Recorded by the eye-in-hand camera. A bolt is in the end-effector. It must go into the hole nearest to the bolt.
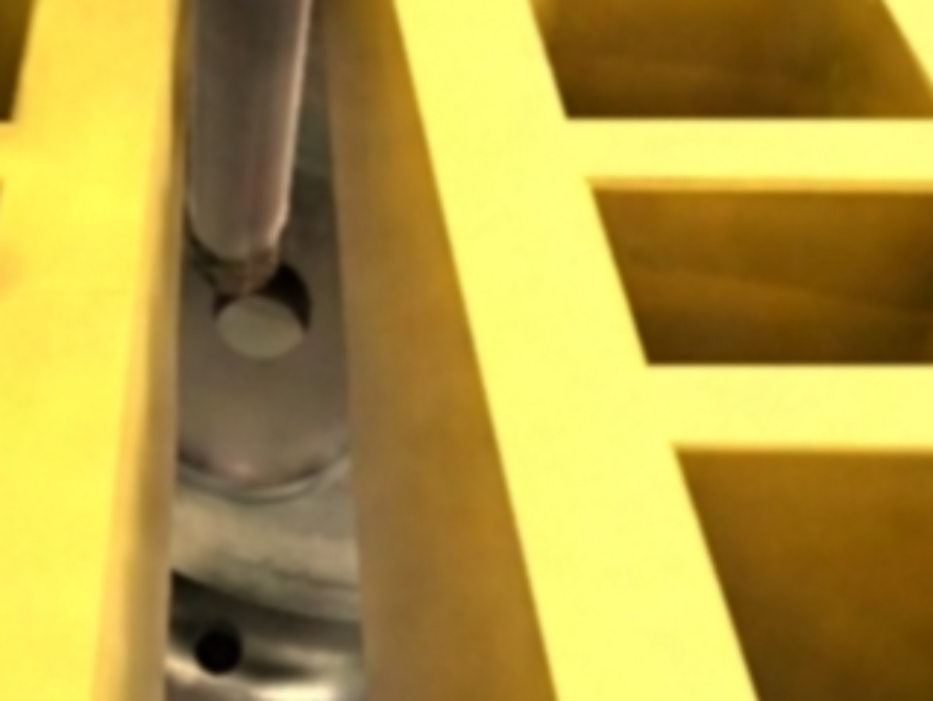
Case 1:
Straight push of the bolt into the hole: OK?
No. Tilt the bolt's back end 2.6° down in the image, pivoting on its leading end. Shift the bolt 1.6 mm right and 2.4 mm down in the image. Then guide it straight in.
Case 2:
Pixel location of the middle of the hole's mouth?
[261, 306]
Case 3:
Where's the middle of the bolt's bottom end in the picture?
[234, 252]
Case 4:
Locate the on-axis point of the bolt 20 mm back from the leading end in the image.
[242, 138]
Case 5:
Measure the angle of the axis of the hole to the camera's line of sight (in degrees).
13.1
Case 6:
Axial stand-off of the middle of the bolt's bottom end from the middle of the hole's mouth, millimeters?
Unclear when looking along the axis: about 0 to 8 mm. A side view would settle it.
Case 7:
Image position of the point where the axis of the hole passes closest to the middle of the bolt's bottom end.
[263, 294]
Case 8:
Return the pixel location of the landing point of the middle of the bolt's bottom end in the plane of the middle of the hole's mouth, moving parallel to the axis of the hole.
[233, 266]
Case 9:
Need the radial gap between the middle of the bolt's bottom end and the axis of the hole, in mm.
2.9
